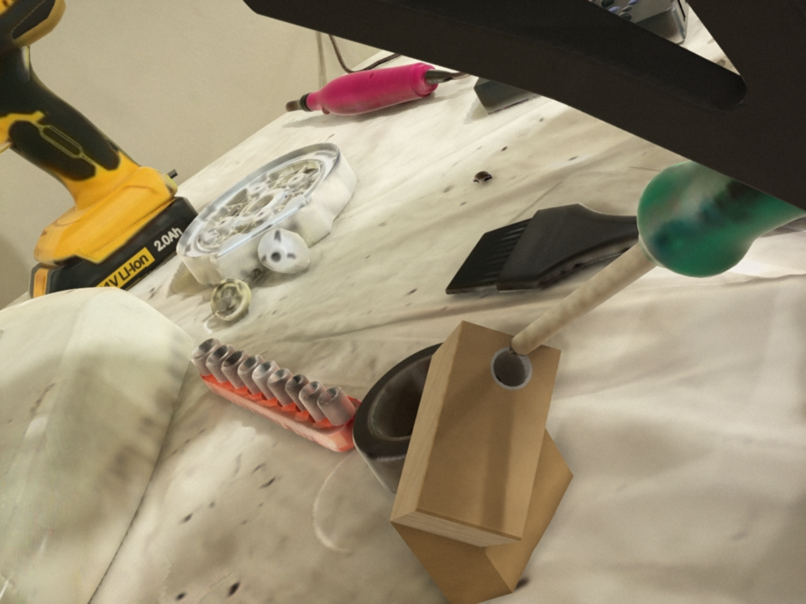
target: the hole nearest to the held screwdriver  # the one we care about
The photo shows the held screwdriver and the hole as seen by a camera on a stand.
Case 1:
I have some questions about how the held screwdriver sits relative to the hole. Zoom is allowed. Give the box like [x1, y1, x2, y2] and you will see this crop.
[470, 300, 590, 420]
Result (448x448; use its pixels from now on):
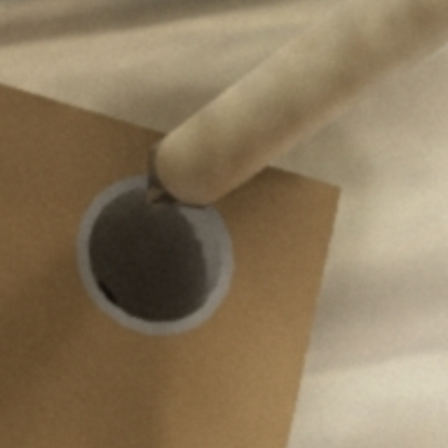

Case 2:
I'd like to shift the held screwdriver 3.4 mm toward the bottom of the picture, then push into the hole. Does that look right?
No. Swing the held screwdriver's back end 3° to the left, pivoting on its leading end. Then make that move, and push it straight in.
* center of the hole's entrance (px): (155, 254)
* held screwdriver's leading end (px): (156, 193)
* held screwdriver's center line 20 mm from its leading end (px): (273, 109)
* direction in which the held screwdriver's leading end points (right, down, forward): [-0.21, 0.28, 0.94]
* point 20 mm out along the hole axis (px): (255, 176)
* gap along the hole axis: 1.8 mm
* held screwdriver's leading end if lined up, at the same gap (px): (163, 247)
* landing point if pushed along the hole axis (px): (148, 200)
